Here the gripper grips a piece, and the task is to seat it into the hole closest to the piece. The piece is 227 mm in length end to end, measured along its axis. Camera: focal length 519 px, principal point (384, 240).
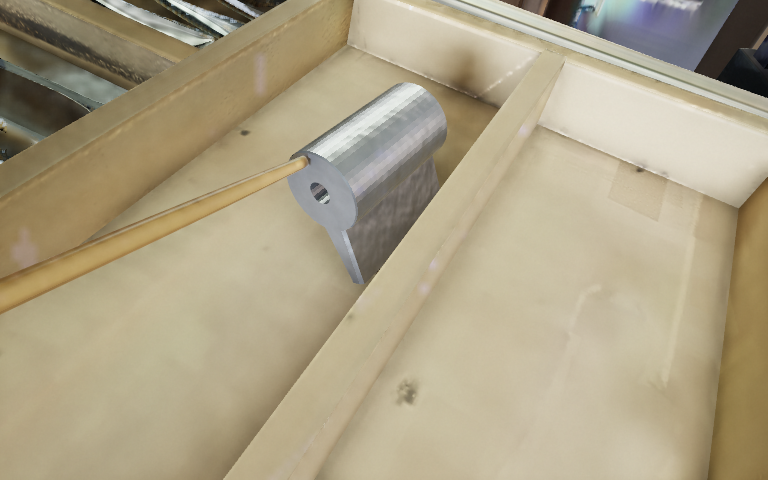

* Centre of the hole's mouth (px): (319, 193)
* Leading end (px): (304, 161)
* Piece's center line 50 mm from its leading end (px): (119, 242)
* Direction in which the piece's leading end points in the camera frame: [0.70, -0.43, 0.56]
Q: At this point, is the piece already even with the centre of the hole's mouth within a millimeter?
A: Yes
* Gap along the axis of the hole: 1 mm
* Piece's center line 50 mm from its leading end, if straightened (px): (145, 274)
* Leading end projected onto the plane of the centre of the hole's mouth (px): (307, 159)
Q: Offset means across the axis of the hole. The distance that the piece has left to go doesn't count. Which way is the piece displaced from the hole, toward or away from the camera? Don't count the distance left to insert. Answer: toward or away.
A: toward
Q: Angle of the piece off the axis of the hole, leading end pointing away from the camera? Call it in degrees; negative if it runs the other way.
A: -3
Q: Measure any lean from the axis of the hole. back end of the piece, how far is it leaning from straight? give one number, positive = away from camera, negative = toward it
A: +3°
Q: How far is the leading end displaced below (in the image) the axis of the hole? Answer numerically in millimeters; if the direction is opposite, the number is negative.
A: -9
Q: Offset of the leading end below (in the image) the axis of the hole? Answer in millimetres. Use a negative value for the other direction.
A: -9
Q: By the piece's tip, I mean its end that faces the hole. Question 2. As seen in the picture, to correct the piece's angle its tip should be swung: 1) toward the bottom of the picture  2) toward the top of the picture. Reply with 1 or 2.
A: 2
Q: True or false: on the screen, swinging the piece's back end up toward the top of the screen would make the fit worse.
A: True
